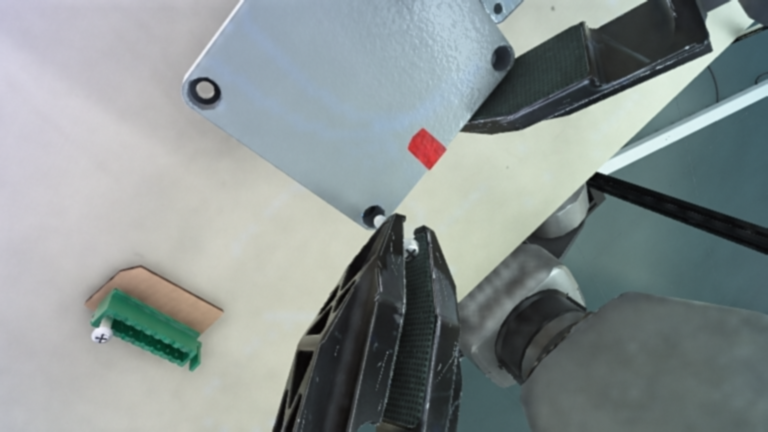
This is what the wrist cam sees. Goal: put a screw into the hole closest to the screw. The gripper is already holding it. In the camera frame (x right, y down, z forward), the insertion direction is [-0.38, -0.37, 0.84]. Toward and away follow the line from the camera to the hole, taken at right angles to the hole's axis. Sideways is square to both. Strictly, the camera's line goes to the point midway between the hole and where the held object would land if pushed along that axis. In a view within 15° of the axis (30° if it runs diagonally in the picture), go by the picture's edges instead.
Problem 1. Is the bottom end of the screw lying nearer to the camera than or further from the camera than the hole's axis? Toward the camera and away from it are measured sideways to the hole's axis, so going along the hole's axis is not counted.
nearer
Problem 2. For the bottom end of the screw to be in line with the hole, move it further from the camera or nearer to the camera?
further
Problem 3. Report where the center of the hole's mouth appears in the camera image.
[373, 216]
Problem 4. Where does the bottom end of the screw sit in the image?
[378, 220]
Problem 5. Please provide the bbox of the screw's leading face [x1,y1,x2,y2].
[372, 214, 384, 226]
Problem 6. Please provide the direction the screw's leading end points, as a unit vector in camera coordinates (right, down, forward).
[-0.38, -0.38, 0.84]
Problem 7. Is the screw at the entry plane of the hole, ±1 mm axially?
no
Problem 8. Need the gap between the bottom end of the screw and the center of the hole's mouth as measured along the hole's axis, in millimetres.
6
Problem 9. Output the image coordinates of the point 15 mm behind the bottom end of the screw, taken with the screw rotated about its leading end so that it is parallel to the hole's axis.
[397, 239]
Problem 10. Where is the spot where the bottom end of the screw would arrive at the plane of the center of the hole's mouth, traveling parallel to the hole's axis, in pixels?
[371, 212]
